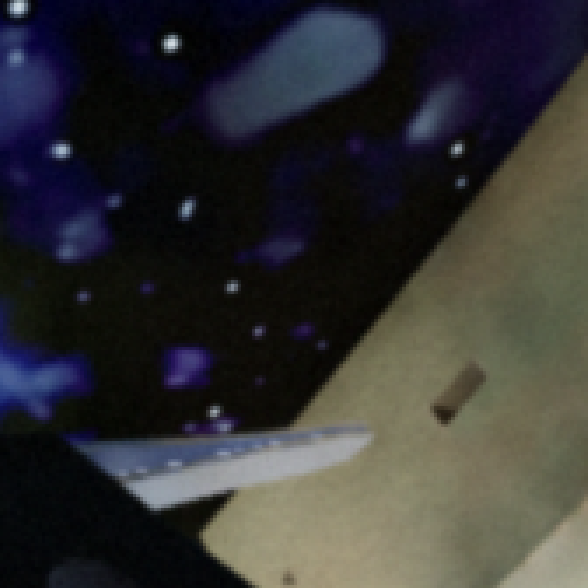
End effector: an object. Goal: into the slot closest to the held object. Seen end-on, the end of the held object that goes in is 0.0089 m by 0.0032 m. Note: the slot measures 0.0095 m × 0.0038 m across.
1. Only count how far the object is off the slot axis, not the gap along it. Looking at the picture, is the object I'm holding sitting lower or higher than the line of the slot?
lower
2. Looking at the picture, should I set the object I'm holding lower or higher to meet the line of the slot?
higher
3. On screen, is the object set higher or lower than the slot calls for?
lower
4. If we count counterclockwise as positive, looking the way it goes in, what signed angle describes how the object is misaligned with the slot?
-8°
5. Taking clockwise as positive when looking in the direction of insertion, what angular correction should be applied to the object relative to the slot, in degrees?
-8°
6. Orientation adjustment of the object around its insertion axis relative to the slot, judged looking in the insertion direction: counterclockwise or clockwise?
counterclockwise
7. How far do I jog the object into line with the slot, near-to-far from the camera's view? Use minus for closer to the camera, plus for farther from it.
-3 mm
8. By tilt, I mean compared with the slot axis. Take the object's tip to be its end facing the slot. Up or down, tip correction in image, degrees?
Down 9°
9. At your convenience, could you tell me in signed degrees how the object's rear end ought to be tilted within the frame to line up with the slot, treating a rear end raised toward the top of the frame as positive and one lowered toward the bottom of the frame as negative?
+9°
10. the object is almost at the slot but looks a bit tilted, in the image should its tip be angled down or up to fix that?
its tip should be angled down.
